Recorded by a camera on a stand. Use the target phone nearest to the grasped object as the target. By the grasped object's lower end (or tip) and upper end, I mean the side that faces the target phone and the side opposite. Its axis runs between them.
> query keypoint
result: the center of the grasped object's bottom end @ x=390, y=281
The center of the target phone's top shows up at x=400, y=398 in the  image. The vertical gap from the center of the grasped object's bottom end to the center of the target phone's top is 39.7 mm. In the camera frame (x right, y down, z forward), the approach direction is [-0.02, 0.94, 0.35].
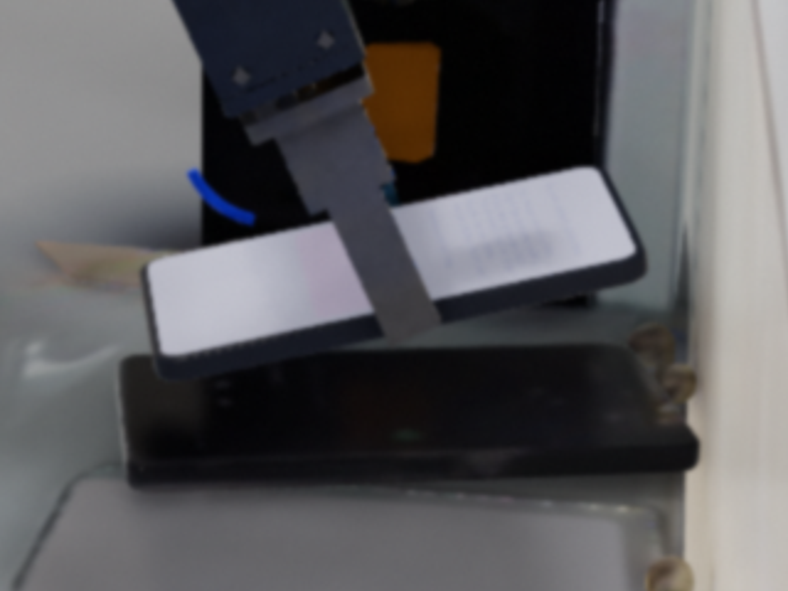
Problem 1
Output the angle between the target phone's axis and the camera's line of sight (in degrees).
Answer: 65.6
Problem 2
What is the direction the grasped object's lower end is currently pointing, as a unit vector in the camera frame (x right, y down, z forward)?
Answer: [0.18, 0.91, 0.37]
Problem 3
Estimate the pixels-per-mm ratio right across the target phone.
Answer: 3.2
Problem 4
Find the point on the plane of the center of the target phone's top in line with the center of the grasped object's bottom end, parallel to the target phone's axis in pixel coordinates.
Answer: x=387, y=398
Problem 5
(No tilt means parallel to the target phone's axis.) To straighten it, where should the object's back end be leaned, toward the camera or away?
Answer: It should be leaned away from the camera.
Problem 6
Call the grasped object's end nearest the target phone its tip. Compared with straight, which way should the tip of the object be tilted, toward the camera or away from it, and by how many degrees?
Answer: Toward the camera, 1.5°
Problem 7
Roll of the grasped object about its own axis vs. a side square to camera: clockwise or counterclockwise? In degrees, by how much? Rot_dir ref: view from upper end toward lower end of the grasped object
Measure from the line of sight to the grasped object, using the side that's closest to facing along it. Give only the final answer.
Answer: 2.6° counterclockwise
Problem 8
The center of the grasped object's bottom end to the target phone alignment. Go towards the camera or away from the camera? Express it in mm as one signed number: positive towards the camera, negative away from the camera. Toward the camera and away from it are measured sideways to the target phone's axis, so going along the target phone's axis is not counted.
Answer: -0.5
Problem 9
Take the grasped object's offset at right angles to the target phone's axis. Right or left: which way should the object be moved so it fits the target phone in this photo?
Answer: right
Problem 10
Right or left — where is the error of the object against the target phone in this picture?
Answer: Left
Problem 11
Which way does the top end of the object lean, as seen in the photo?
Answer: Left
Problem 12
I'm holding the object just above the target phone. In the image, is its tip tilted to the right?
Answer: Yes
